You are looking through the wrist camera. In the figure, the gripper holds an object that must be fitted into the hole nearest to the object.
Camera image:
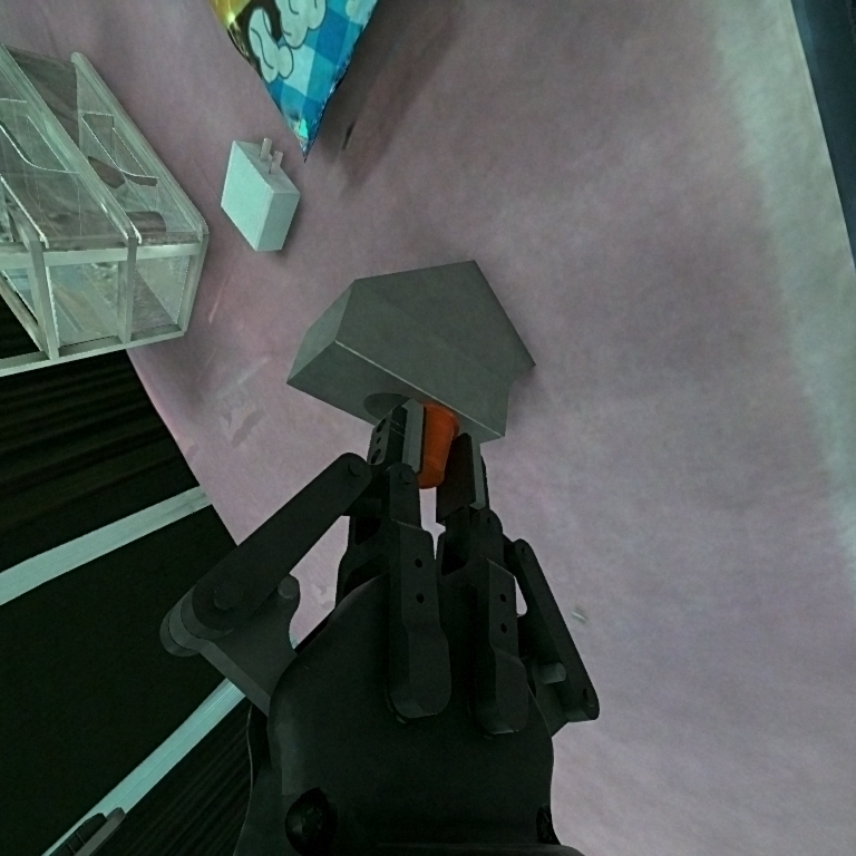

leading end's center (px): [426, 424]
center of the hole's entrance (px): [397, 410]
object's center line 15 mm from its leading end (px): [422, 450]
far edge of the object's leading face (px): [421, 444]
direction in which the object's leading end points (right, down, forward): [0.11, -0.76, 0.64]
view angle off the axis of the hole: 64 deg
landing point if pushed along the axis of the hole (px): [428, 414]
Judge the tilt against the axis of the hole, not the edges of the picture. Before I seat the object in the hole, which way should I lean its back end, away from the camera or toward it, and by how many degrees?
Away from the camera, by 15 degrees.
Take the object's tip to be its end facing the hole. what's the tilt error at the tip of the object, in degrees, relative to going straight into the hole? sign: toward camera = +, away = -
-15°
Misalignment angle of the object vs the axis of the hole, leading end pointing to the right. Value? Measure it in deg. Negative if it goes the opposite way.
-1
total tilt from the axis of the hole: 15 deg
